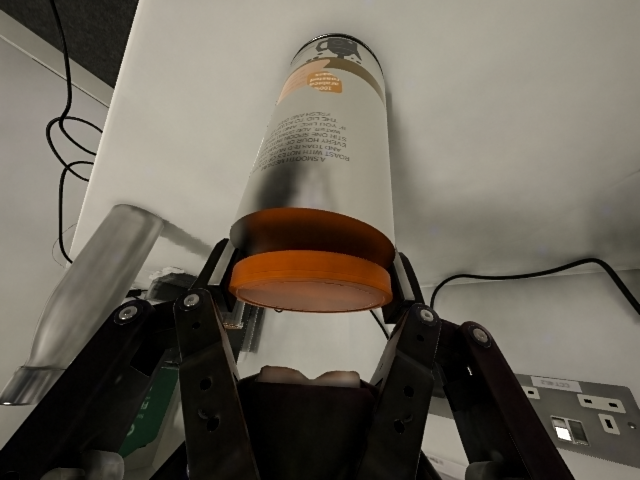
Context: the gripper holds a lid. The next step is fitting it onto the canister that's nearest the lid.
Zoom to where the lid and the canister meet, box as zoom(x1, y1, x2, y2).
zoom(100, 80, 450, 430)
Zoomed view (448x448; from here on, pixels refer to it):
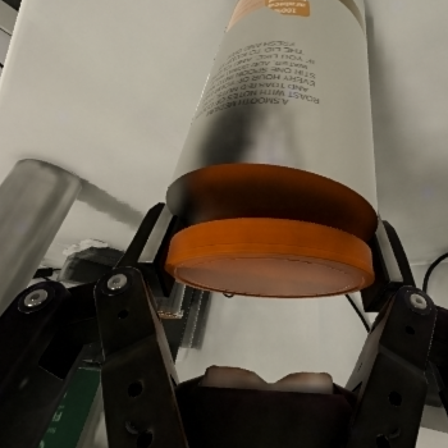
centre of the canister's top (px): (271, 225)
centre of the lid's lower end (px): (271, 257)
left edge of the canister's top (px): (169, 211)
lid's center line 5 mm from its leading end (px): (270, 270)
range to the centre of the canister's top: 9.7 cm
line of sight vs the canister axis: 67°
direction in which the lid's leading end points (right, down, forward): [0.04, -0.89, 0.46]
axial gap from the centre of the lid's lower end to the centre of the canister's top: 7.0 mm
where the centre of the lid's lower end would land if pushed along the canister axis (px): (273, 241)
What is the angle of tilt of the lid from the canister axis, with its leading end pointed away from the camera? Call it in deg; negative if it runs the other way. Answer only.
0
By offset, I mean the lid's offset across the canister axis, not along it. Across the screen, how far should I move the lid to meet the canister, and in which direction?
1.7 mm to the left
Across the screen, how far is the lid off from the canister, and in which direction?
1.7 mm to the right
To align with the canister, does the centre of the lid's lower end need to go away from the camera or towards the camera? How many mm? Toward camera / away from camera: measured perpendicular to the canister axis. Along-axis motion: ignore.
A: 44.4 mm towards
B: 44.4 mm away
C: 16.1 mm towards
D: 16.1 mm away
C
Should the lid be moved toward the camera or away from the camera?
toward the camera
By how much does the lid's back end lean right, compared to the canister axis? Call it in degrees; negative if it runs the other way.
4
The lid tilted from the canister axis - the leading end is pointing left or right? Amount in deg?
4° left
